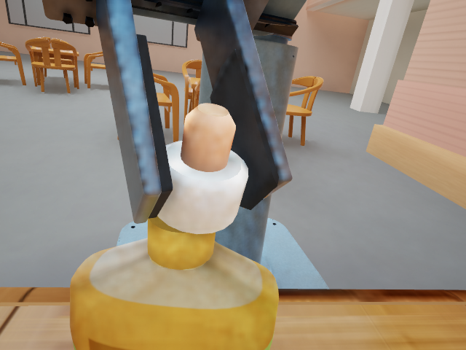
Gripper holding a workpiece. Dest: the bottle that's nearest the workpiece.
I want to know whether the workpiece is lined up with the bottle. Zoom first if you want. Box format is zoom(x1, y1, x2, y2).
zoom(120, 50, 340, 270)
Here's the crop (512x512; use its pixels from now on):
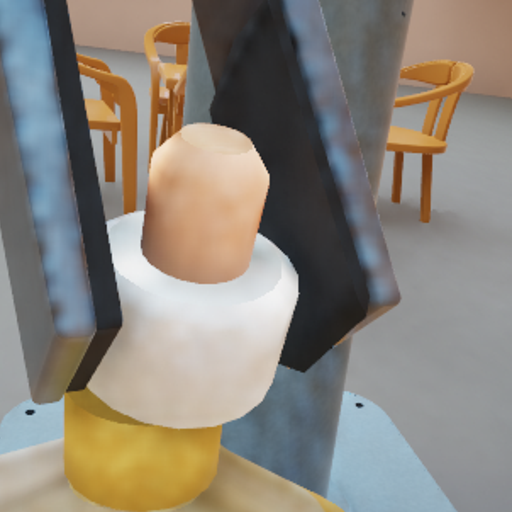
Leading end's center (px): (177,354)
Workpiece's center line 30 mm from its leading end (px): (208,182)
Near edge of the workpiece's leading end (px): (171,428)
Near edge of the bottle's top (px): (142,426)
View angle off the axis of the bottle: 59 degrees
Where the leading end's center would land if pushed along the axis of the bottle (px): (175,375)
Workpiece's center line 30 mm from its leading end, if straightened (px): (192,164)

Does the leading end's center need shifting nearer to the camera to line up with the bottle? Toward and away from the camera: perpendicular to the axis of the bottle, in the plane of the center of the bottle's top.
Yes

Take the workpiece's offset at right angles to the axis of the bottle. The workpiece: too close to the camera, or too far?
Too far

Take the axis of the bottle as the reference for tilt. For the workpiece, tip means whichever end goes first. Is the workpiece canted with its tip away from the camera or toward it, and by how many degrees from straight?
Tip away from the camera, 12°

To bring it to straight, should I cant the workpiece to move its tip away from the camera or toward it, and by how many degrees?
Tip toward the camera, 12°

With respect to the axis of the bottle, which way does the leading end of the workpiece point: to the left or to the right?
Left

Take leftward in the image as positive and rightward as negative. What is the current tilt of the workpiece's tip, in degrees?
4°
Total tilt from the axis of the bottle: 13 degrees
